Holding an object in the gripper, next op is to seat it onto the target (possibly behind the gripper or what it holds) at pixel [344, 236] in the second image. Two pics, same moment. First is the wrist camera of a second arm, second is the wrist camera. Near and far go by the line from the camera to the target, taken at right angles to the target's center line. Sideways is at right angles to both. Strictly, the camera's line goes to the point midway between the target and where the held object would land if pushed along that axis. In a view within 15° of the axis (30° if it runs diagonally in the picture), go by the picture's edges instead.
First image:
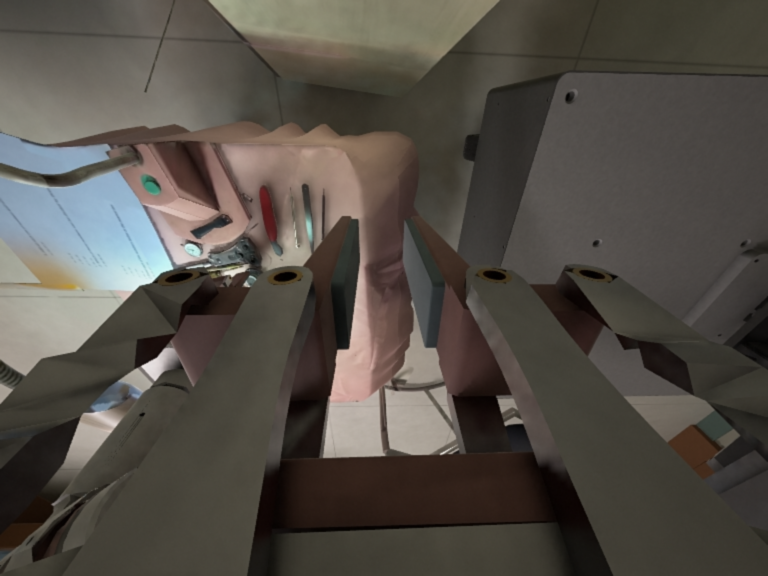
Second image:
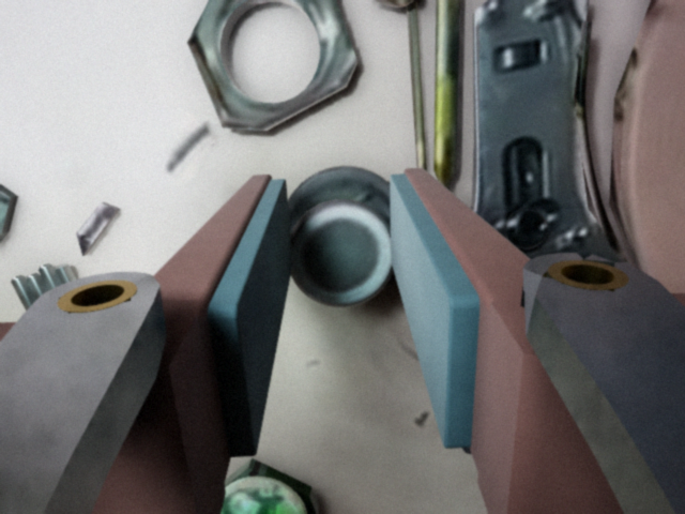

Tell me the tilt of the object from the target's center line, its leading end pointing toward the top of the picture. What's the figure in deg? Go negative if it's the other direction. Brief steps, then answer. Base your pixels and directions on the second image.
Leading end at (341, 252)
10 mm back along its center line: (341, 259)
If it were straight, that would be at (338, 264)
The difference has a component of 4.8 px toward the top of the picture
At about 4.77 px/mm, that's 4.8 / 4.77 = 1.0 mm
Its tail end leans asin(1.0 / 10) = 6° that way, so its leading end points toward the bottom of the picture
So: -6
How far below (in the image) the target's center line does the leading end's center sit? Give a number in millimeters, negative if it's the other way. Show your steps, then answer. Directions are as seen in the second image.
Leading end at (341, 252), target at (344, 236)
Gap along the axis ≈ 10.1 mm
Pushed straight on, it lands at (343, 243)
Its miss has a component of 6.6 px toward the bottom of the picture
Scale that way ≈ 4.06 px/mm
Offset = 6.6 / 4.06 = 1.6 mm
So: 1.6
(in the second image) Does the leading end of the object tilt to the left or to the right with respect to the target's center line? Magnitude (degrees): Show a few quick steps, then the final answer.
Leading end at (341, 252)
10 mm back along its center line: (341, 259)
If it were straight, that would be at (338, 264)
The difference has a component of 3.0 px to the right
At about 4.91 px/mm, that's 3.0 / 4.91 = 0.6 mm
Its tail end leans asin(0.6 / 10) = 3° that way, so its leading end points to the left
So: left, 3°
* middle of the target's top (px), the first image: (253, 277)
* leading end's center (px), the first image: (252, 280)
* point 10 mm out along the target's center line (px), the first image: (251, 280)
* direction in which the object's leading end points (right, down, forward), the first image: [0.08, -0.52, 0.85]
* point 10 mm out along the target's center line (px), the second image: (342, 245)
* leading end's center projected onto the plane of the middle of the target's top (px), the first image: (254, 277)
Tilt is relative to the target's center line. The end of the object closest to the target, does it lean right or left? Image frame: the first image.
It leans right.
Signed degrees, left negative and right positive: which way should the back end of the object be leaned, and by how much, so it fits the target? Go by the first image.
+6°
